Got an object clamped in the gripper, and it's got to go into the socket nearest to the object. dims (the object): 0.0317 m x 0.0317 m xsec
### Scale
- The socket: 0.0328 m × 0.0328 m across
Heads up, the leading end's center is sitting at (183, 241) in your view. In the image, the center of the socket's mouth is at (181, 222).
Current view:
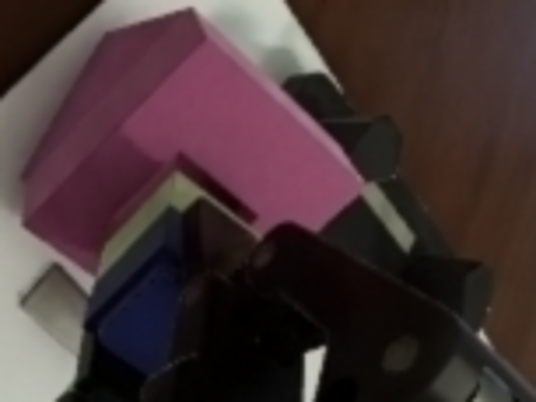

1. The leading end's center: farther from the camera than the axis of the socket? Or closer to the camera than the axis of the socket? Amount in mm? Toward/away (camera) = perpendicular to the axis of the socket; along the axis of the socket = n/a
0.2 mm farther
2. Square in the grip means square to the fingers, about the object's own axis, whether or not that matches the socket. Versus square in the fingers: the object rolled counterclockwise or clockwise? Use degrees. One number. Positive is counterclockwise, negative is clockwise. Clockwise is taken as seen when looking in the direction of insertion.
+3
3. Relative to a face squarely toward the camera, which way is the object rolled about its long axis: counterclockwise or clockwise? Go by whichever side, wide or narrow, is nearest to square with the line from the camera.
clockwise
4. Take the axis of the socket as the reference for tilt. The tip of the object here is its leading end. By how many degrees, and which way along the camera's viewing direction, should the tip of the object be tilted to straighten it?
3° toward the camera
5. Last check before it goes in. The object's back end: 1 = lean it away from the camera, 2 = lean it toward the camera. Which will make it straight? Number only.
1
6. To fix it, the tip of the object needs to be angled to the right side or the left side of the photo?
It needs to be angled to the left side.
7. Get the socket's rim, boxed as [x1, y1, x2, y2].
[101, 150, 260, 287]
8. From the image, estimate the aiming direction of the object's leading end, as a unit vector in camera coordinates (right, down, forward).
[0.06, -0.49, 0.87]
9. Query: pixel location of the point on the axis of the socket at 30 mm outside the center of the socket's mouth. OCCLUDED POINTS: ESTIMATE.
(194, 281)
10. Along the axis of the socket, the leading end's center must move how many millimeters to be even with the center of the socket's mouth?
10.2 mm
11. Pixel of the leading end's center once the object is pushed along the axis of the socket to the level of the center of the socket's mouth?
(179, 223)
